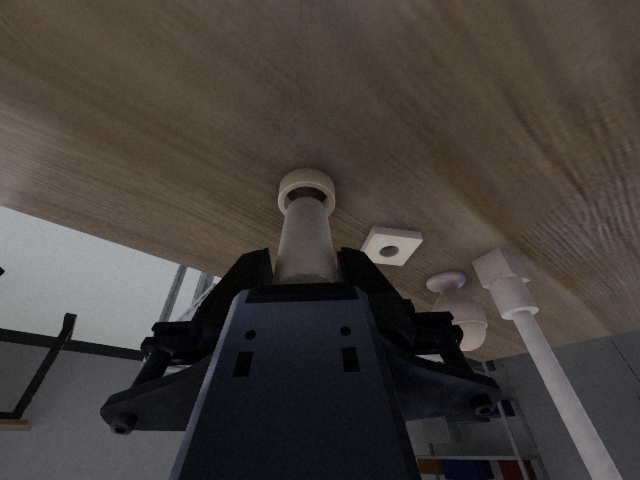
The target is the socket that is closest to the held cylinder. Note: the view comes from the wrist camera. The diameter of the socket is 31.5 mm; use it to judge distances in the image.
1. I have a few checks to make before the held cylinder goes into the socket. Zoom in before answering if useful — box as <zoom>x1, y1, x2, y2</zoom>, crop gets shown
<zoom>160, 100, 420, 360</zoom>
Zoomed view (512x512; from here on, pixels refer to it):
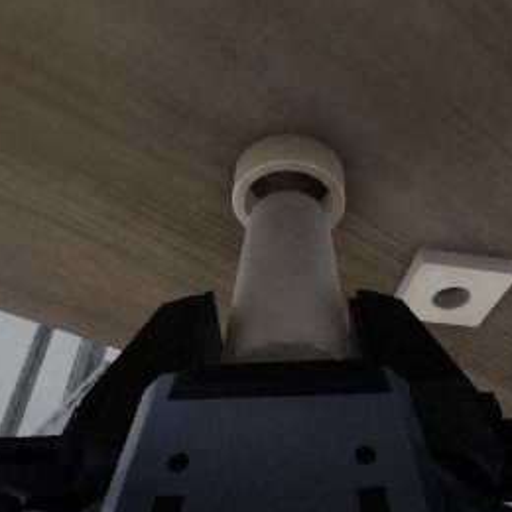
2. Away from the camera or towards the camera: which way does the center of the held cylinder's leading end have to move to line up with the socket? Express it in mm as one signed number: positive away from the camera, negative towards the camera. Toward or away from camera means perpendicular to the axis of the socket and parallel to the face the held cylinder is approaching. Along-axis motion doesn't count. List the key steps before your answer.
Leading end at [288, 229], socket at [288, 206]
Gap along the axis ≈ 9.0 mm
Pushed straight in, it lands at [289, 211]
Its miss has a component of 5.2 px away from the camera
Scale that way ≈ 1.98 px/mm
Offset = 5.2 / 1.98 = 2.6 mm
So: -2.6
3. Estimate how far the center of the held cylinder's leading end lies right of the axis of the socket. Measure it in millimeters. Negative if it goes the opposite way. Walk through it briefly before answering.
Leading end at [288, 229], socket at [288, 206]
Gap along the axis ≈ 9.0 mm
Pushed straight in, it lands at [289, 211]
Its miss has a component of 0.3 px right
Scale that way ≈ 2.75 px/mm
Offset = 0.3 / 2.75 = 0.1 mm
So: 0.1
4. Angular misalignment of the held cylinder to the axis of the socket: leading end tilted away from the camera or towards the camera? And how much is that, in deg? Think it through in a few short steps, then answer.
If it were straight, the held cylinder would be seen about 47° from end-on
It's seen about 22° from end-on
Its rear end leans 47 - 22 = 25° towards the camera, so its leading end points away from the camera
So: away, 25°
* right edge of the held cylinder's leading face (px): [329, 230]
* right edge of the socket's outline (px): [334, 208]
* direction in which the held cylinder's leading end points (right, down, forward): [-0.04, -0.46, 0.89]
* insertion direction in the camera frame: [-0.01, -0.78, 0.62]
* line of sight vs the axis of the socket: 44°
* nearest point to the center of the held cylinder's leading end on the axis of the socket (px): [288, 224]
